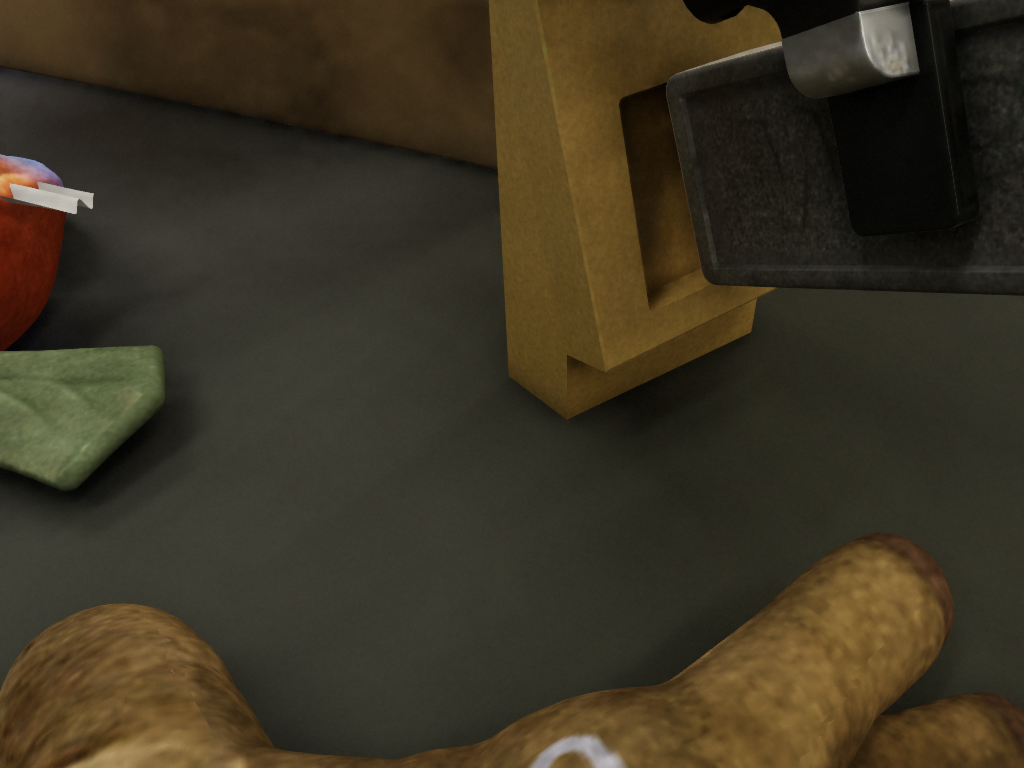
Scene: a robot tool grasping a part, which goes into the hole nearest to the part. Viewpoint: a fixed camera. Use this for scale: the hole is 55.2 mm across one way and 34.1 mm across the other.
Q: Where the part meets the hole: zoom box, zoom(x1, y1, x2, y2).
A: zoom(490, 0, 1020, 530)
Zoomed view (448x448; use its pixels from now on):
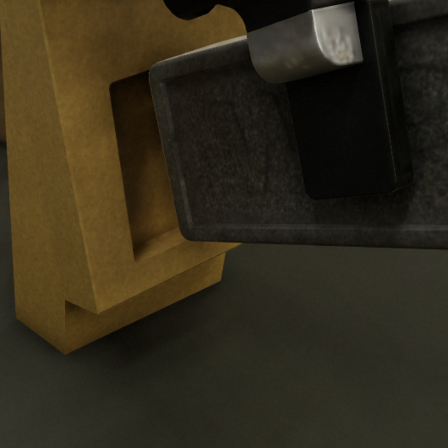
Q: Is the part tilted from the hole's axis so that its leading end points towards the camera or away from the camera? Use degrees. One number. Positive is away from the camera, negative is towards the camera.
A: -1
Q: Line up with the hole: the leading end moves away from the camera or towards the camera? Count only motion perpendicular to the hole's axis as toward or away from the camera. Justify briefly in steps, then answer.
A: Leading end at [196, 143], hole at [165, 161]
Gap along the axis ≈ 8.4 mm
Pushed straight in, it lands at [177, 141]
Its miss has a component of 8.5 px away from the camera
Scale that way ≈ 2.48 px/mm
Offset = 8.5 / 2.48 = 3.4 mm
=> Towards
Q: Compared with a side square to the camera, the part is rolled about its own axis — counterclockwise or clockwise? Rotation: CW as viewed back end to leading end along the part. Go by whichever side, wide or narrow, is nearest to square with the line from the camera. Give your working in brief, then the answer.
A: Across its leading end, its midline runs from [179, 58] to [212, 222]
Square to the camera, that would run from [191, 56] to [201, 226]
So it's rolled about 12° counterclockwise
=> Counterclockwise
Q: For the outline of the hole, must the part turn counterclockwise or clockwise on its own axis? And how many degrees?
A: Counterclockwise, 1 deg
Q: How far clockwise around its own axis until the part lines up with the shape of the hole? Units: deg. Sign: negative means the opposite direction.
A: -1
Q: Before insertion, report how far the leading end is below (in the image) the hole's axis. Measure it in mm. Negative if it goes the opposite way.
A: -6.4
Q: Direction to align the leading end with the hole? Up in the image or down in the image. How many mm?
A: Down, 6.4 mm
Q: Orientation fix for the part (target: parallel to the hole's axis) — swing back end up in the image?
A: No
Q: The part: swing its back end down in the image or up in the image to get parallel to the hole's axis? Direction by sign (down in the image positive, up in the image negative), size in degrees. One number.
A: 9
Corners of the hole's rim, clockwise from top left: [105, 84], [196, 53], [215, 227], [135, 264]
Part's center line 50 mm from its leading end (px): [351, 125]
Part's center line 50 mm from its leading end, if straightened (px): [343, 158]
